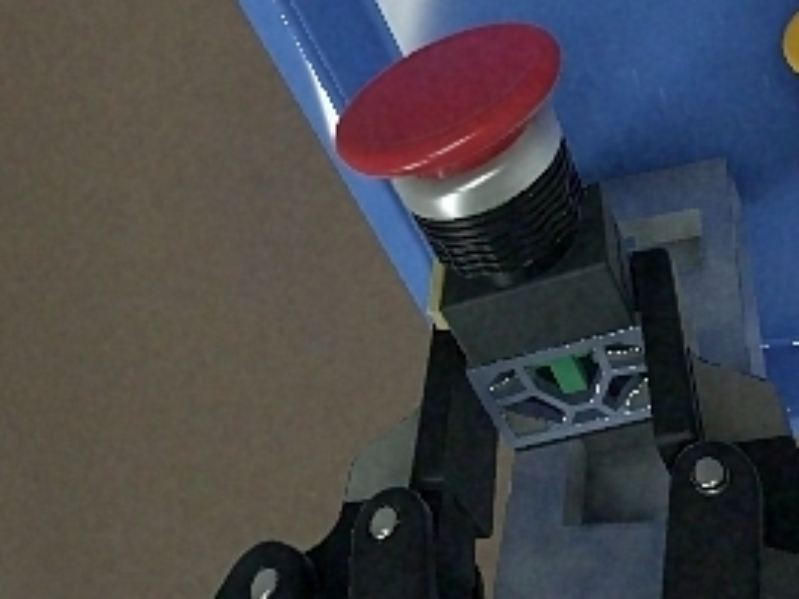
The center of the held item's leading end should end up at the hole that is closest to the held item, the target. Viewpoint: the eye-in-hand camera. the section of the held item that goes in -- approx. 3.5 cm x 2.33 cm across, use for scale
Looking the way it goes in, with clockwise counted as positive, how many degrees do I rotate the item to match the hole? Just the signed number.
+8

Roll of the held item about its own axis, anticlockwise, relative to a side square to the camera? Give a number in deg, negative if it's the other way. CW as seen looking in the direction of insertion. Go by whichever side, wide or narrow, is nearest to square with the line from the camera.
-19

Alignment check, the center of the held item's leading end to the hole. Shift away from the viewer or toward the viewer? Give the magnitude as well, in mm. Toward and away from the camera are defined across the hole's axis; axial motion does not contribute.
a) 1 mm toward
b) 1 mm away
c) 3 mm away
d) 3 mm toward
c

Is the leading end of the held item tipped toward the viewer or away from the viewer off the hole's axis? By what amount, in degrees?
3° toward

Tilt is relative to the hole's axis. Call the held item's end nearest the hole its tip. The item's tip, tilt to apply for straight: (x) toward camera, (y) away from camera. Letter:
y
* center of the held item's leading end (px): (596, 388)
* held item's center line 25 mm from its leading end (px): (553, 303)
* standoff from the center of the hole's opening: 33 mm
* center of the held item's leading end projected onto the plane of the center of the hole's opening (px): (645, 478)
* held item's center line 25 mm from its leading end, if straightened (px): (553, 308)
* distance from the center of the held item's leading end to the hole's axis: 3 mm
